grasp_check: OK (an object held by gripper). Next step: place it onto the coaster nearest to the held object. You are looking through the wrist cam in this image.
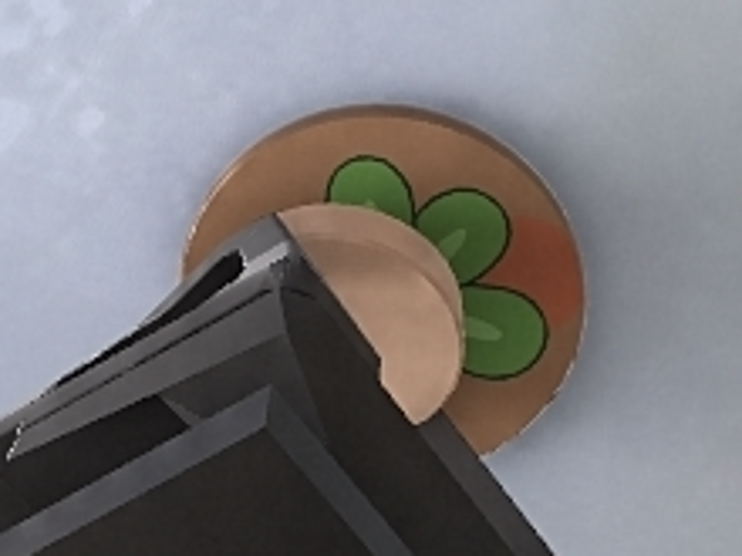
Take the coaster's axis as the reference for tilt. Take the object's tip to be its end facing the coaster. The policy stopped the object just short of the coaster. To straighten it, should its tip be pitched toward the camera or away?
Its tip should be pitched away from the camera.
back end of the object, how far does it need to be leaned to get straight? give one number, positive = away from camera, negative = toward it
-6.9°
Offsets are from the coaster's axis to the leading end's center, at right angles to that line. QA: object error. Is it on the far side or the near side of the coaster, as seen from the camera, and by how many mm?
Near side, 1.9 mm
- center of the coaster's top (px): (380, 307)
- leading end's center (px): (338, 308)
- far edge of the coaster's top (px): (358, 480)
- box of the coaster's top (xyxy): [179, 114, 586, 481]
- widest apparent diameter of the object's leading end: 247 px
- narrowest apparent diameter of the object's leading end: 204 px
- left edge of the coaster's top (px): (177, 282)
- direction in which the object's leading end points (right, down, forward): [0.07, -0.35, 0.93]
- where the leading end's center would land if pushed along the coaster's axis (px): (340, 295)
